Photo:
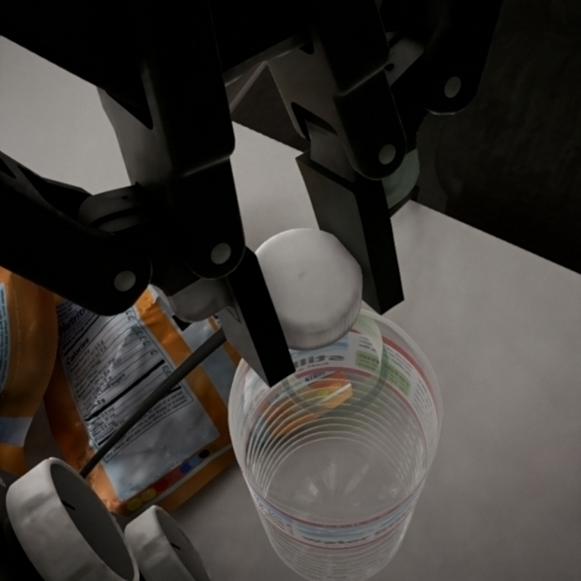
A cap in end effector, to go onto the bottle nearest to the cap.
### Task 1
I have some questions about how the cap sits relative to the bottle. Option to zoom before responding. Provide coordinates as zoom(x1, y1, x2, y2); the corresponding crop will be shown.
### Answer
zoom(160, 150, 440, 430)
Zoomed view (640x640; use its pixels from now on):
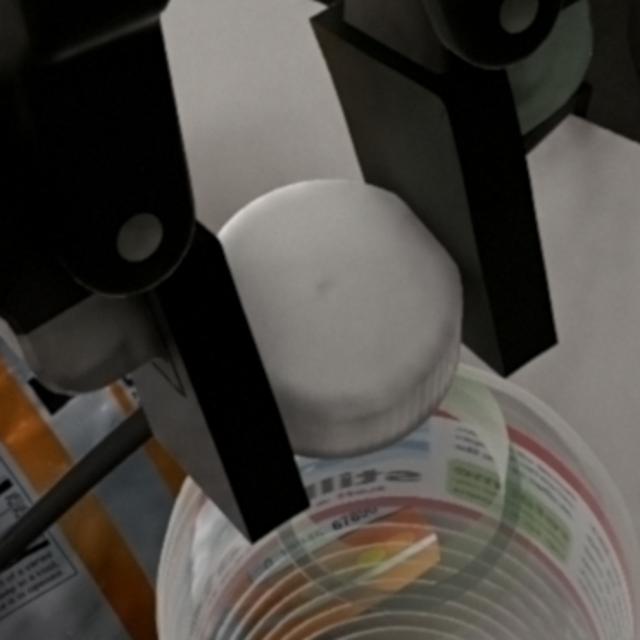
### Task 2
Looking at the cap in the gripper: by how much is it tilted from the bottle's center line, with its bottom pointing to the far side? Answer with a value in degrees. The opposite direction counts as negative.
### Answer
-0.1
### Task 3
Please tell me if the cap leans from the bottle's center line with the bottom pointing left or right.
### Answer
left
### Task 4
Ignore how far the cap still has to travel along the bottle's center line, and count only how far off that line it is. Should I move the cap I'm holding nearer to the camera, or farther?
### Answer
I should move it nearer.
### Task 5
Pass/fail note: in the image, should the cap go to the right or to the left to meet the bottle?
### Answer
To the right
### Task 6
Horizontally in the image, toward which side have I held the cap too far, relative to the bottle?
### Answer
The left.
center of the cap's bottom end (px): (330, 339)
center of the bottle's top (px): (395, 485)
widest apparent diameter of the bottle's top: 253 px
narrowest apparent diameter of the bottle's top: 233 px
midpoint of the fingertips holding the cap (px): (361, 399)
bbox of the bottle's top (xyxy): [270, 372, 522, 606]
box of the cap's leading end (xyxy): [201, 228, 460, 458]
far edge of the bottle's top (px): (386, 371)
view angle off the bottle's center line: 22.5°
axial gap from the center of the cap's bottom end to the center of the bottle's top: 17 mm
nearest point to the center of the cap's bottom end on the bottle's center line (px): (392, 421)
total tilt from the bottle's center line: 1.7°
